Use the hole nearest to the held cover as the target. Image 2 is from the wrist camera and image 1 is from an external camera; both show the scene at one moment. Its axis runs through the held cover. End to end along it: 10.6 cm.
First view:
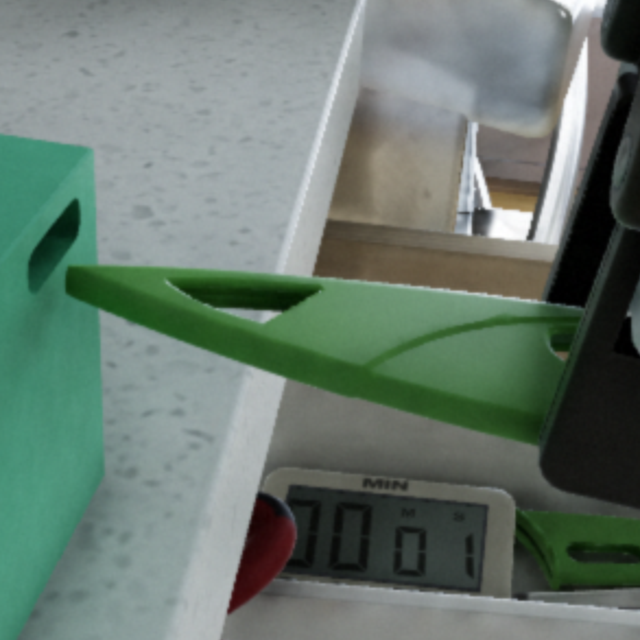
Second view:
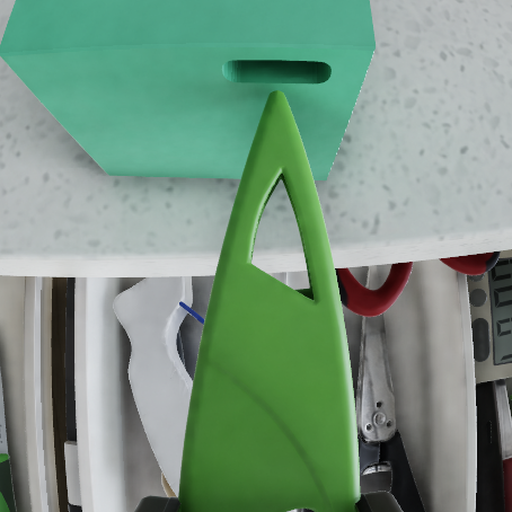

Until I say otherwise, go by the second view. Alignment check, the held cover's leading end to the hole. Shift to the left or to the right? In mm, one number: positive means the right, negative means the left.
-0.1
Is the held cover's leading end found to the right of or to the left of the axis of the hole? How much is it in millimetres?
right, 0.1 mm
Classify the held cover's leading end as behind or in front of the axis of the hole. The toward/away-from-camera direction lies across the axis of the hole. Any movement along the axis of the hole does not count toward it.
behind
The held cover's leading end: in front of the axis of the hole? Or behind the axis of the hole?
behind
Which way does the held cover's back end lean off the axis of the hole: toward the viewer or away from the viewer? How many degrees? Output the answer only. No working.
away, 3°
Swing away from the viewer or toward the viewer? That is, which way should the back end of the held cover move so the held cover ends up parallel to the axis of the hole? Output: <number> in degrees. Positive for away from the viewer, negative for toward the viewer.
-3
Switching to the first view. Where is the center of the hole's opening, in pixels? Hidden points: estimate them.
(55, 244)
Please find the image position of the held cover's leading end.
(67, 279)
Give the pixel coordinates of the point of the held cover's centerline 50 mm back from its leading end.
(465, 360)
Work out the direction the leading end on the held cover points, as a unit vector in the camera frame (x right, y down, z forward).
[-0.98, -0.20, -0.03]
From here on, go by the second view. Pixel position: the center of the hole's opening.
(276, 72)
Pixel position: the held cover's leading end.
(277, 96)
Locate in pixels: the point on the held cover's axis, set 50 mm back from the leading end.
(264, 441)
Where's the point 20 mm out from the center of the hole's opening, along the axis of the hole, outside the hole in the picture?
(275, 208)
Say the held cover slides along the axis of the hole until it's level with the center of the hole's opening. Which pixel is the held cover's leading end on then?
(277, 88)
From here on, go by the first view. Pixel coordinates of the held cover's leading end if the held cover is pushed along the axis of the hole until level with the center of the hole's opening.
(57, 277)
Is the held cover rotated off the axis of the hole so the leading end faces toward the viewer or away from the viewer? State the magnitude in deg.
toward, 2°
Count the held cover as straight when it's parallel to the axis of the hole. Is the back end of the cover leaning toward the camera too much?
No
